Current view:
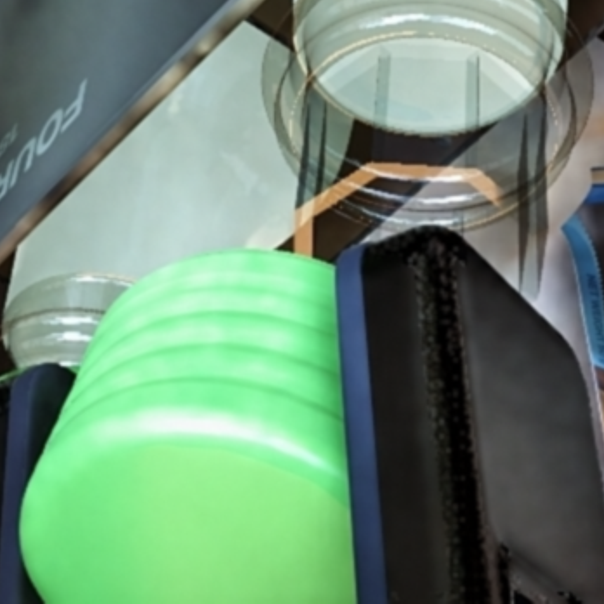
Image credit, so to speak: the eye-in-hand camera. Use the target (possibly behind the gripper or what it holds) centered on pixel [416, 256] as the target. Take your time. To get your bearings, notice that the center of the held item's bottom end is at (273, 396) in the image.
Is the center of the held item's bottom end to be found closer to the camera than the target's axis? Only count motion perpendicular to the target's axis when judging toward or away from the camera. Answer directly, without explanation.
yes
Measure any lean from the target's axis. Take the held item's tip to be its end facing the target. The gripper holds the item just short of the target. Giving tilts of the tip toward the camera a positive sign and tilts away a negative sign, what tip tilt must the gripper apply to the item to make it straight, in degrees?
+10°
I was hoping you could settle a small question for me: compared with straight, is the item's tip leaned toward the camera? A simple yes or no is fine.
No
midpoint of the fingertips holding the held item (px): (266, 368)
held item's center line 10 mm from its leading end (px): (242, 499)
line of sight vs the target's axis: 46°
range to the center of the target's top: 13.0 cm
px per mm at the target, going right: 13.1
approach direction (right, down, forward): [0.16, -0.65, 0.74]
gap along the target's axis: 19.1 mm
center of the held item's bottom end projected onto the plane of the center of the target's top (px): (298, 200)
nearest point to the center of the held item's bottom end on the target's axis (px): (406, 455)
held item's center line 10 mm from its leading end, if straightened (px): (257, 520)
